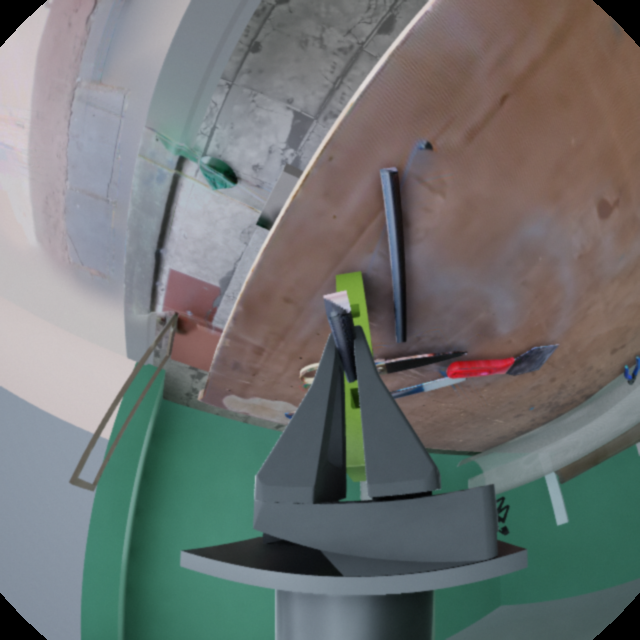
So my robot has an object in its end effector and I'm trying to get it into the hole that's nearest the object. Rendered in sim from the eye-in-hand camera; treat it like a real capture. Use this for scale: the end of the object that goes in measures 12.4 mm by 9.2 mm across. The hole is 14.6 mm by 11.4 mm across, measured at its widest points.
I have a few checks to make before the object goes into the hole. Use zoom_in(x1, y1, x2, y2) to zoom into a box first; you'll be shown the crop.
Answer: zoom_in(300, 300, 420, 420)
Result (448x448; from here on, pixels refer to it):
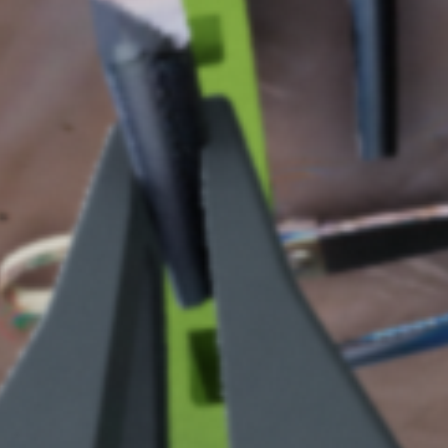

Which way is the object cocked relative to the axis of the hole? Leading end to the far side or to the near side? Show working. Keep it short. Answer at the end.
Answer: If it were straight, the object would be seen about 32° from end-on
It's seen about 29° from end-on
Its rear end leans 32 - 29 = 3° to the near side, so its leading end points to the far side
Final answer: Far side

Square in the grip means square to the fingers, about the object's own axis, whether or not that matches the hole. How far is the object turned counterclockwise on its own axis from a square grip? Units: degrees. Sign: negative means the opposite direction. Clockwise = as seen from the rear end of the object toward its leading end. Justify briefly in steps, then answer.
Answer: Across its leading end, its midline runs from [171, 276] to [234, 262]
Square in the fingers, that would run from [171, 272] to [234, 266]
So it's rolled about 7° counterclockwise
Final answer: +7

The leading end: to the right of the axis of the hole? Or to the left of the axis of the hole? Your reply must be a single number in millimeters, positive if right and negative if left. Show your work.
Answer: Leading end at [203, 269], hole at [222, 364]
Gap along the axis ≈ 31.8 mm
Pushed straight in, it lands at [225, 364]
Its miss has a component of 3.5 px right
Scale that way ≈ 5.94 px/mm
Offset = 3.5 / 5.94 = 0.6 mm
Final answer: +0.6

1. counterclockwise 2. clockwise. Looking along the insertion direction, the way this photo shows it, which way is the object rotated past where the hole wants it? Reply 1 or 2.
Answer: 1
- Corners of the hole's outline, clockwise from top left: [186, 330], [252, 323], [259, 399], [190, 407]
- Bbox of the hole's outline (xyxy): [186, 323, 259, 407]
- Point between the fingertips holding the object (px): [175, 130]
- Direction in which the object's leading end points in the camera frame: [0.21, 0.62, 0.76]
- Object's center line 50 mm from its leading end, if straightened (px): [144, 33]
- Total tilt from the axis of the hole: 2°
